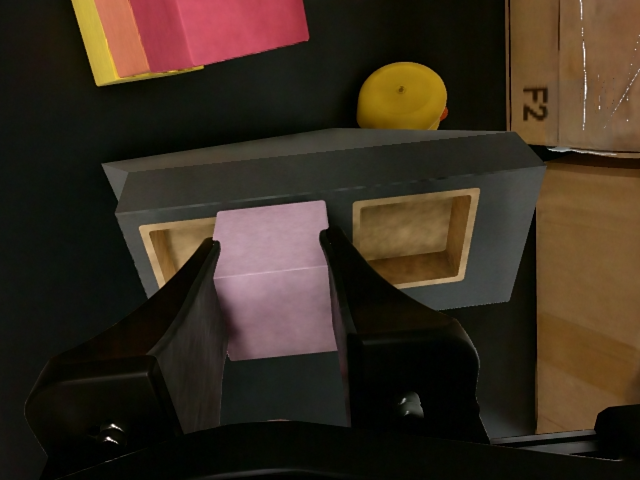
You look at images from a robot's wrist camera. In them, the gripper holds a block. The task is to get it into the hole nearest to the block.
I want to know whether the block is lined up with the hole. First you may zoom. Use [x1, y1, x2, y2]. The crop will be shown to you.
[40, 80, 430, 470]
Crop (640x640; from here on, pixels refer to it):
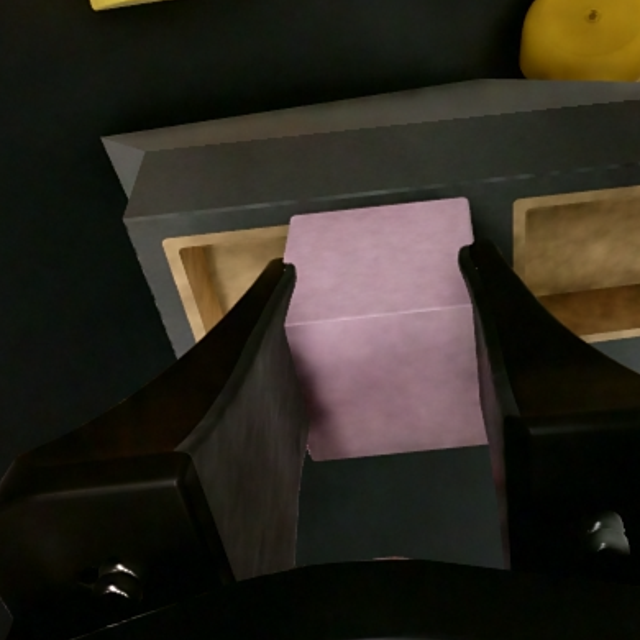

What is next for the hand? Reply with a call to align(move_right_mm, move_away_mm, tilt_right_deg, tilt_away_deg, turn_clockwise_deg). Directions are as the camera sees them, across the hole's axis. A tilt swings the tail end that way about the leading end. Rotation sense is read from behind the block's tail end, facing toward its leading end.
align(-20.8, 10.8, 3, 2, 2)

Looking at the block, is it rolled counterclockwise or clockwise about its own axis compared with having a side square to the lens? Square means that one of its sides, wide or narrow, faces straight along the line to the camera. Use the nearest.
Counterclockwise

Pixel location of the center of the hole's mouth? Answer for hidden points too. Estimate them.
[291, 308]

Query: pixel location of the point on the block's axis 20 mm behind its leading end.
[390, 339]

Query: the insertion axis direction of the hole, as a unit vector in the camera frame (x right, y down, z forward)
[-0.12, -0.63, 0.77]

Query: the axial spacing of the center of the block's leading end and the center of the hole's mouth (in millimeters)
2.1 mm

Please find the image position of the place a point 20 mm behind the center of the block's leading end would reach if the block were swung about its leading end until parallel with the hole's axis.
[396, 342]

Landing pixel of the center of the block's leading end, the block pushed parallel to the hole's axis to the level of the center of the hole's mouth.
[390, 268]
